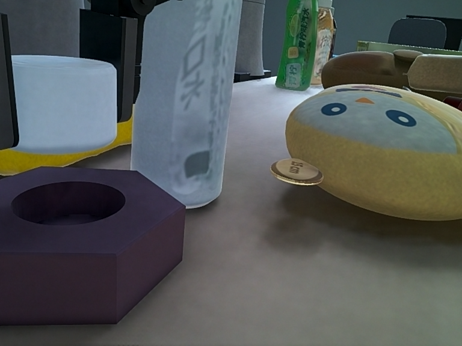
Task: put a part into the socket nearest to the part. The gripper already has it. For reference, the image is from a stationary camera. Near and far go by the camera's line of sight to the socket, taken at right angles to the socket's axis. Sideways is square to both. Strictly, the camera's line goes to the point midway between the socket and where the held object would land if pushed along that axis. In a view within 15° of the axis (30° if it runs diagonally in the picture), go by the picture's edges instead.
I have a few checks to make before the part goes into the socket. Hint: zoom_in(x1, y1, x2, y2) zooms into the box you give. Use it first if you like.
zoom_in(0, 10, 270, 280)
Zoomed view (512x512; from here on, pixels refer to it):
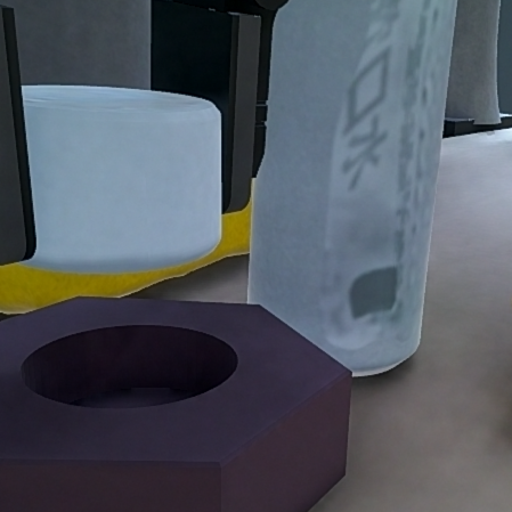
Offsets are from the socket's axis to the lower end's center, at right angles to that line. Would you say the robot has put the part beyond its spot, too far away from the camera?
No
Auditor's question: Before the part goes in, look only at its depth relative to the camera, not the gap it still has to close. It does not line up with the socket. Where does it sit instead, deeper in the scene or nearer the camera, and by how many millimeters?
Nearer the camera, 1 mm
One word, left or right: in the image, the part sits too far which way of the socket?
left
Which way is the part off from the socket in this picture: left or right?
left
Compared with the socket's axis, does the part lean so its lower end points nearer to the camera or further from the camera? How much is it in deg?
1 degree further
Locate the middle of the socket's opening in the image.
(134, 361)
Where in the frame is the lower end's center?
(112, 241)
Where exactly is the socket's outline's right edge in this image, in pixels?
(237, 355)
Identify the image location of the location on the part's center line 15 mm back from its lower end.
(107, 157)
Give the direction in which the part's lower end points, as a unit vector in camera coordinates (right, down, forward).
[-0.09, 0.93, 0.35]
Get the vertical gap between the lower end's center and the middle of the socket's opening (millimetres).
24
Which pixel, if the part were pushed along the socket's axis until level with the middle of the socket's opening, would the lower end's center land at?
(118, 365)
